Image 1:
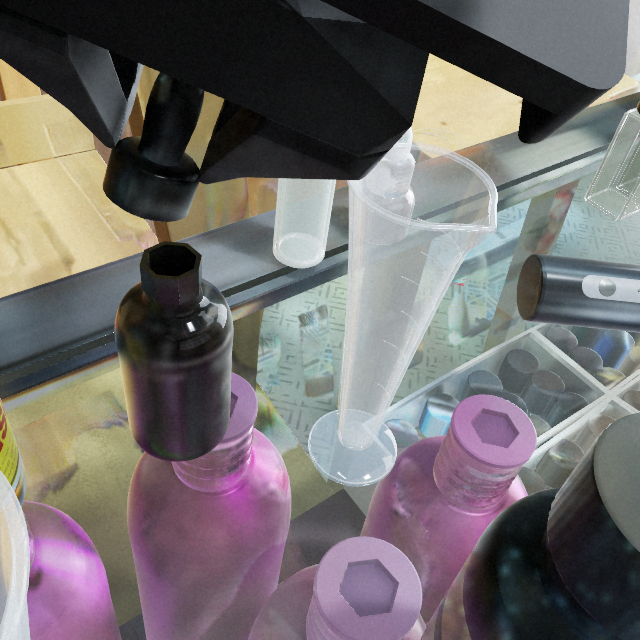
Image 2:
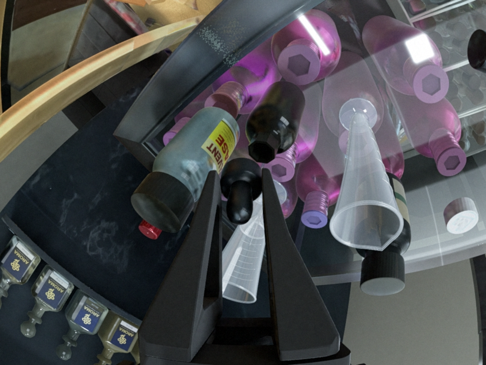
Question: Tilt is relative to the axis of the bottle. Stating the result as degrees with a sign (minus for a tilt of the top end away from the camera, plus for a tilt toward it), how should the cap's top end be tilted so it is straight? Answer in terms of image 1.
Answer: +5.4°

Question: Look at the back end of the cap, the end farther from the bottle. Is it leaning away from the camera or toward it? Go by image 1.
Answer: Away

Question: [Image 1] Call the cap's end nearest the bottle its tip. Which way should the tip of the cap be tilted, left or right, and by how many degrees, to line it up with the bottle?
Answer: Right, 18.6 degrees

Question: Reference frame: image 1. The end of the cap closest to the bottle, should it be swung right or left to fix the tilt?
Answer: It should be swung right.

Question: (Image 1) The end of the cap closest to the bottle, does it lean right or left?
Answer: It leans left.

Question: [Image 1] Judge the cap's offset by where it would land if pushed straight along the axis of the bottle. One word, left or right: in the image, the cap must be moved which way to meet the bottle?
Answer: right

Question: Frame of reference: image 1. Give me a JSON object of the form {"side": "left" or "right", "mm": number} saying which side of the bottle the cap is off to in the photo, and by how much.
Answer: {"side": "left", "mm": 5.3}

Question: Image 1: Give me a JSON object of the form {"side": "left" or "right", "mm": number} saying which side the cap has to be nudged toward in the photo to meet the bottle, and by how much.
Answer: {"side": "right", "mm": 5.3}
